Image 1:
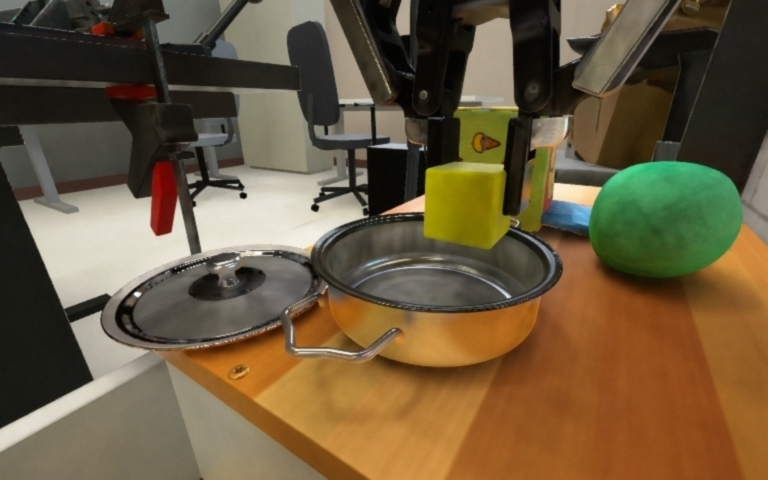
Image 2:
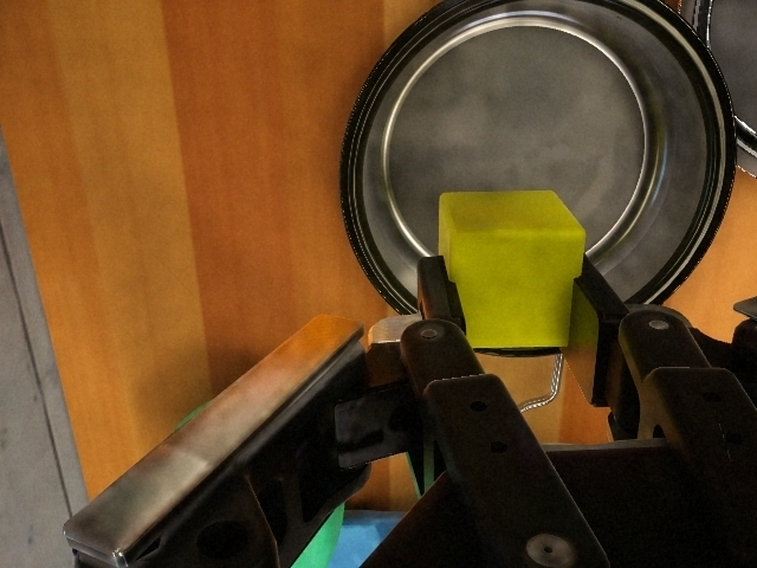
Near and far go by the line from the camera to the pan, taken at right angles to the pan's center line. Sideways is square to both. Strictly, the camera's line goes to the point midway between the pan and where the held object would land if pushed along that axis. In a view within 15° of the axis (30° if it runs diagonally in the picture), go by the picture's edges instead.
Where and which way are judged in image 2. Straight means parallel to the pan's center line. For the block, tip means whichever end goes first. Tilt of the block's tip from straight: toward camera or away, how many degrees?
Toward, 2°

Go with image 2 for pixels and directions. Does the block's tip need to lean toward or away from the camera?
It needs to lean away from the camera.

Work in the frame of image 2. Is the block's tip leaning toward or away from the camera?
It's leaning toward the camera.

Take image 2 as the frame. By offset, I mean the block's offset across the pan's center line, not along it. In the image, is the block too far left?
Yes

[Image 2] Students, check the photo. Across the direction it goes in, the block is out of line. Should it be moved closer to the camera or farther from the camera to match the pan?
Closer

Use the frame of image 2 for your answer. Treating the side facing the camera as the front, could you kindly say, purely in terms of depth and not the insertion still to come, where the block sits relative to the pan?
Behind it

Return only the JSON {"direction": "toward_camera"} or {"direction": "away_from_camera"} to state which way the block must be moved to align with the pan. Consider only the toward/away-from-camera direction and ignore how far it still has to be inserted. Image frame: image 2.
{"direction": "toward_camera"}
